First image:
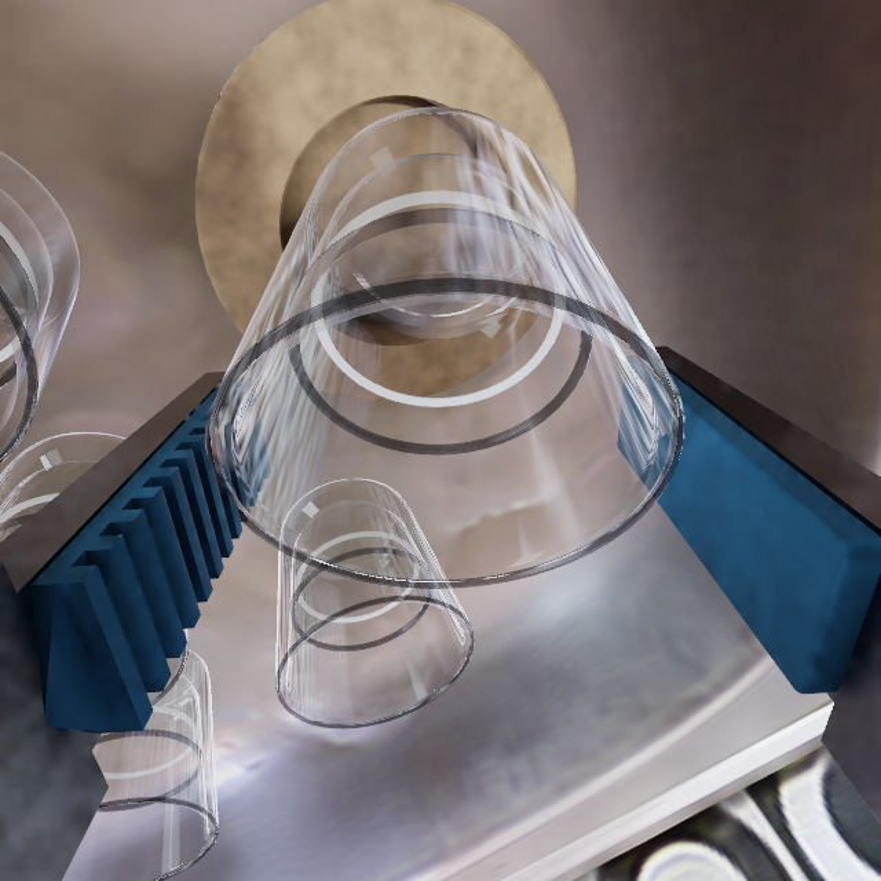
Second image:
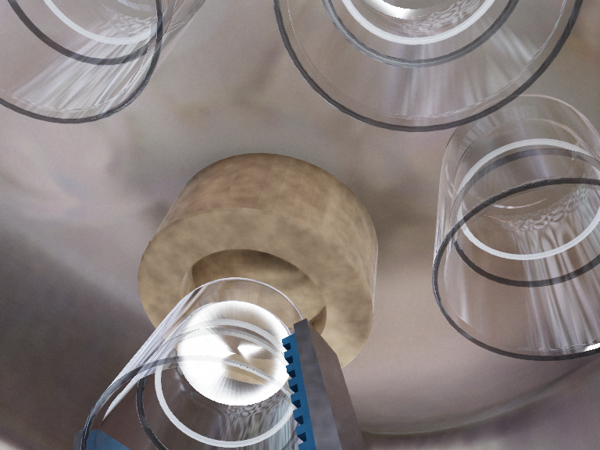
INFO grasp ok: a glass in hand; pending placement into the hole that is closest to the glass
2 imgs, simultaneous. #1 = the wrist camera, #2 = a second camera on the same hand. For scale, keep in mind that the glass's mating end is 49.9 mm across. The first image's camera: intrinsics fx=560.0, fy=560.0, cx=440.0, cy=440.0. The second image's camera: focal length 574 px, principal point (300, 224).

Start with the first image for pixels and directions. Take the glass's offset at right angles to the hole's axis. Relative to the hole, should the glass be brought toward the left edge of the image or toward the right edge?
It should be brought toward the left edge.

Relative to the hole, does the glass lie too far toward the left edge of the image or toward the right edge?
It lies too far toward the right edge.

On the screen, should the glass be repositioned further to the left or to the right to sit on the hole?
It should be repositioned further to the left.

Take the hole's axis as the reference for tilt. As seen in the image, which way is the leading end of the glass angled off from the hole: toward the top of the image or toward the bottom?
top

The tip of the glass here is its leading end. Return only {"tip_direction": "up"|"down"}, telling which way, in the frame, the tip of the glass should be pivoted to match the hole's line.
{"tip_direction": "down"}

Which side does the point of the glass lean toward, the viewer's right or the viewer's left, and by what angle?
The viewer's right, 15°

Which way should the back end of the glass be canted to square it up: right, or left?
It should be canted right.

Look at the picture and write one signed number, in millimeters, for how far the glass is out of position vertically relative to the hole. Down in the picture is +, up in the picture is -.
-2.5 mm

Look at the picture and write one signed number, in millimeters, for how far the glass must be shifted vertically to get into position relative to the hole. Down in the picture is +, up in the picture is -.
+2.5 mm
